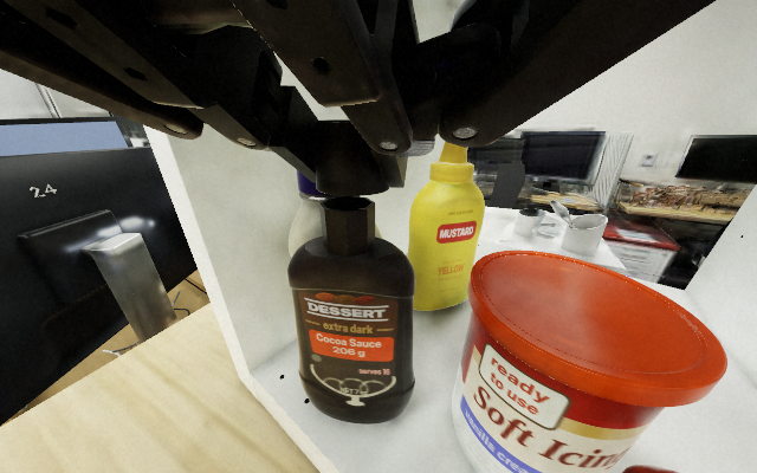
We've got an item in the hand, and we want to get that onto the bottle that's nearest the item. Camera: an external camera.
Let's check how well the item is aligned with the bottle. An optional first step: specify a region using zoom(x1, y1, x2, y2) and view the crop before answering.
zoom(290, 110, 440, 260)
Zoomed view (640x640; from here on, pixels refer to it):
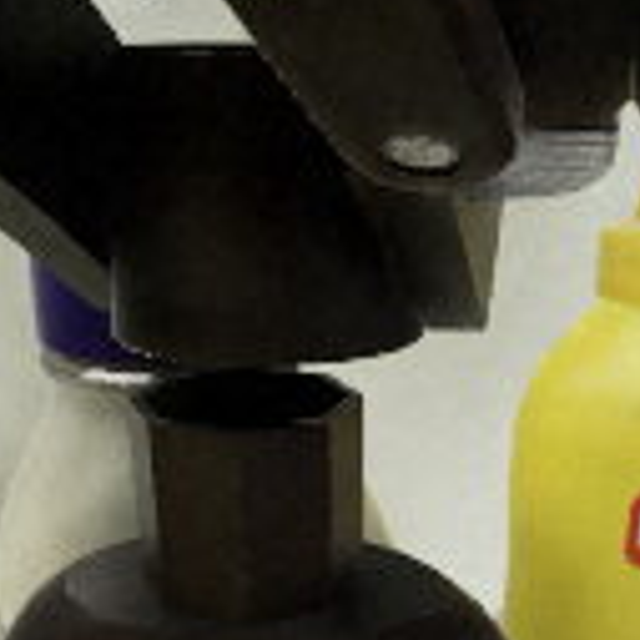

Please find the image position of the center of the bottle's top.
[244, 395]

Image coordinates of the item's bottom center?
[271, 330]

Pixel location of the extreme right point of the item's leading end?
[423, 328]

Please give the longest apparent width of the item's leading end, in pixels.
312

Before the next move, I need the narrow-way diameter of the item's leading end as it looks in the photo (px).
67

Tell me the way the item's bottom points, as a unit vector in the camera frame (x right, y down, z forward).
[-0.02, 0.91, 0.40]

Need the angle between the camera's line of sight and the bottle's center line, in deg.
73.6

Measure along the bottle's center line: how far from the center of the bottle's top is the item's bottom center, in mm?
8.6 mm

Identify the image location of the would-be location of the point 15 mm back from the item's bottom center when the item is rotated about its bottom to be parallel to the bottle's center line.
[265, 177]

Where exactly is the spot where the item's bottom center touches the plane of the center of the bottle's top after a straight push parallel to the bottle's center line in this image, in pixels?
[274, 410]

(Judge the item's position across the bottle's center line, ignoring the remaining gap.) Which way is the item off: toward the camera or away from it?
Toward the camera, 5.6 mm.

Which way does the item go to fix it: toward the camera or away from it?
Away from the camera, 5.6 mm.
